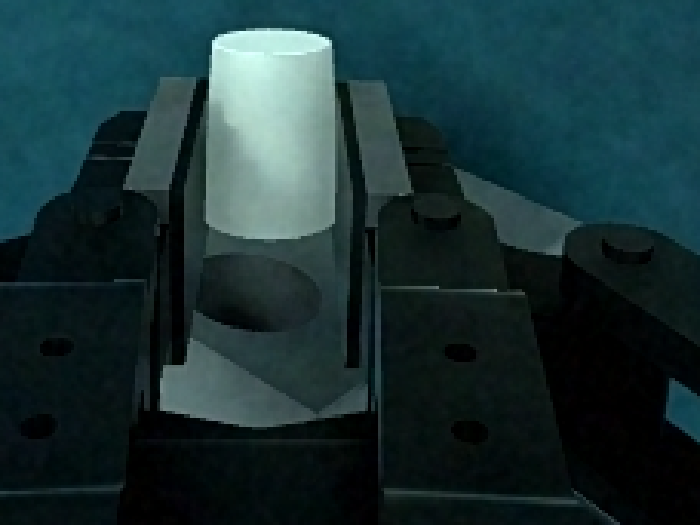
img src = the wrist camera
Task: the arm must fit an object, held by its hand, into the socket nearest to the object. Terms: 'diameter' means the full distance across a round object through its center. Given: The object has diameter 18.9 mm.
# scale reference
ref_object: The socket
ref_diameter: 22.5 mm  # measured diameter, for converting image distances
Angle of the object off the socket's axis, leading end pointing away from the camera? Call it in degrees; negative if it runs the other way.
-5
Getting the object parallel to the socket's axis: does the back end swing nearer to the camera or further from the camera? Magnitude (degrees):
5 deg nearer
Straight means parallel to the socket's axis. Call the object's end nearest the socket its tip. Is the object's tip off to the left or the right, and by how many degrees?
The right, 9°
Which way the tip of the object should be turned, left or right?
It should be turned to the left.
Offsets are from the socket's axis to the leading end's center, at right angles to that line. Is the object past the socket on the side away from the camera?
No
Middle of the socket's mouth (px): [251, 290]
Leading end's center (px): [270, 214]
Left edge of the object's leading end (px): [201, 212]
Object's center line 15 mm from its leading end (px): [271, 108]
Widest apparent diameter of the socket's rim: 145 px
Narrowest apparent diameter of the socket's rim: 76 px
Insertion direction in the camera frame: [-0.17, 0.94, 0.28]
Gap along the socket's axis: 21 mm
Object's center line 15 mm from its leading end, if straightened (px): [287, 113]
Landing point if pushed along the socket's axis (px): [247, 346]
